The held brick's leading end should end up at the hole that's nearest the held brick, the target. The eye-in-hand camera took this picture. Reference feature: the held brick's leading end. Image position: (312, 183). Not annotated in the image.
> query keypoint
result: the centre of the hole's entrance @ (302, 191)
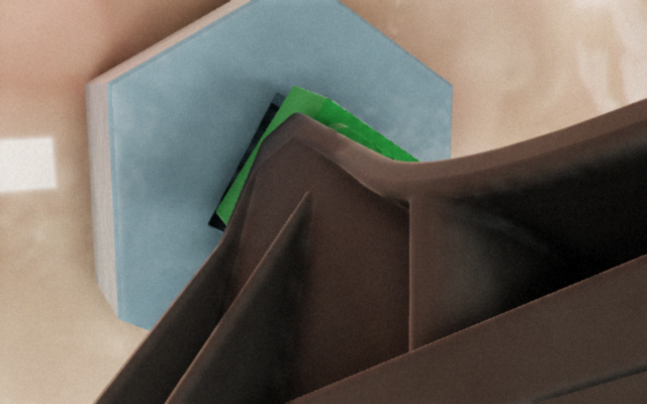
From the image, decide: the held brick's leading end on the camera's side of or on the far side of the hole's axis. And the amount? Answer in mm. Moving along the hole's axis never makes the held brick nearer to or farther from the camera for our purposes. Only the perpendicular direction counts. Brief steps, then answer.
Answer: Leading end at (312, 183), hole at (302, 191)
Gap along the axis ≈ 3.2 mm
Pushed straight in, it lands at (305, 181)
Its miss has a component of 0.7 px away from the camera
Scale that way ≈ 3.97 px/mm
Offset = 0.7 / 3.97 = 0.2 mm
Answer: 0.2 mm to the far side
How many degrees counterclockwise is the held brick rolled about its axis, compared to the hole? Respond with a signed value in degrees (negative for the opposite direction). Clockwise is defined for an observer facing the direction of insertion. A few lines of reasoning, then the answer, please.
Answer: Across its leading end, its midline runs from (274, 243) to (350, 122)
Matched to the hole, that would run from (275, 244) to (348, 121)
So it's rolled about 1° clockwise
Answer: -1
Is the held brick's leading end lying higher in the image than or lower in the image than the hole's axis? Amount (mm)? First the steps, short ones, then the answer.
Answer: Leading end at (312, 183), hole at (302, 191)
Gap along the axis ≈ 3.2 mm
Pushed straight in, it lands at (305, 181)
Its miss has a component of 10.8 px up in the image
Scale that way ≈ 4.41 px/mm
Offset = 10.8 / 4.41 = 2.4 mm
Answer: 2.4 mm higher
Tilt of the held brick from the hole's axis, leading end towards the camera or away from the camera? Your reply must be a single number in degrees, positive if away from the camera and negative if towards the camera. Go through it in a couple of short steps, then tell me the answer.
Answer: If it were straight, the held brick would be seen about 27° from end-on
It's seen about 26° from end-on
Its back end leans 27 - 26 = 1° towards the camera, so its leading end points away from the camera
Answer: +1
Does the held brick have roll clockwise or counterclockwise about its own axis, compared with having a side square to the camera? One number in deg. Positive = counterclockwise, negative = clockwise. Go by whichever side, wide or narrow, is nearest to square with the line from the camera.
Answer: +4
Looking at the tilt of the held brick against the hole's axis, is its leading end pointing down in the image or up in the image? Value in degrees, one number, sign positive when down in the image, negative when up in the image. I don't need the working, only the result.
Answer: -9
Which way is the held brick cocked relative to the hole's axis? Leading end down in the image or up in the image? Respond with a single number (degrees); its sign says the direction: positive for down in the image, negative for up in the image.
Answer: -9
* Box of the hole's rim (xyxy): [206, 91, 387, 283]
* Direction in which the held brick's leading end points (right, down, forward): [-0.37, -0.28, 0.88]
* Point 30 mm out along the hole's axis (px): (368, 213)
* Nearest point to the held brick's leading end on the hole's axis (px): (308, 193)
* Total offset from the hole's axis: 2.5 mm
